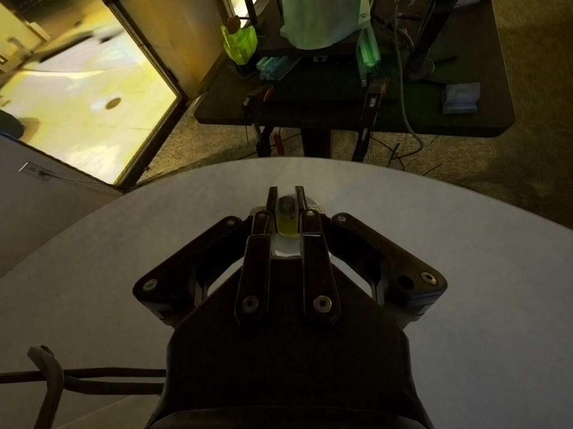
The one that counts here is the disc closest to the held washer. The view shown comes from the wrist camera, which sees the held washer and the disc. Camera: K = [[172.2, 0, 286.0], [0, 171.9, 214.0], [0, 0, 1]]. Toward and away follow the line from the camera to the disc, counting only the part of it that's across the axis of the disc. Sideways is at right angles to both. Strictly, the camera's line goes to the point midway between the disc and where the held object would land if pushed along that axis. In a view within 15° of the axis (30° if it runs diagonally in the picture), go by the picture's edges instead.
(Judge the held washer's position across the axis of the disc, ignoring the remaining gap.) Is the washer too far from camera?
Yes
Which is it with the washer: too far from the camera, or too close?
Too far from the camera, 6.6 mm.
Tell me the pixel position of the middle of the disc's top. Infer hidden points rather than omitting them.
(290, 215)
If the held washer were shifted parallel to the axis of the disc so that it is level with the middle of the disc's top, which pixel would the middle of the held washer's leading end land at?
(288, 209)
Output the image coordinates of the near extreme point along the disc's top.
(298, 232)
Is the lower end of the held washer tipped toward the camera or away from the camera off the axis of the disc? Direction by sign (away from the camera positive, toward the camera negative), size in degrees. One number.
8
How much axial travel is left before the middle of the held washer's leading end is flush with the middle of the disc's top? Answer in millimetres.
7.2 mm
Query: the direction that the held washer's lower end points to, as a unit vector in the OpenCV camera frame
[0.02, 0.34, 0.94]
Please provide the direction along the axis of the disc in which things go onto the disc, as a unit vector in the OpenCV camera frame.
[0.21, 0.39, 0.90]
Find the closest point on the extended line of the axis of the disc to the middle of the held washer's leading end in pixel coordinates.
(289, 212)
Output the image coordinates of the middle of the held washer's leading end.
(286, 206)
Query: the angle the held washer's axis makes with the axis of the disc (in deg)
11 deg
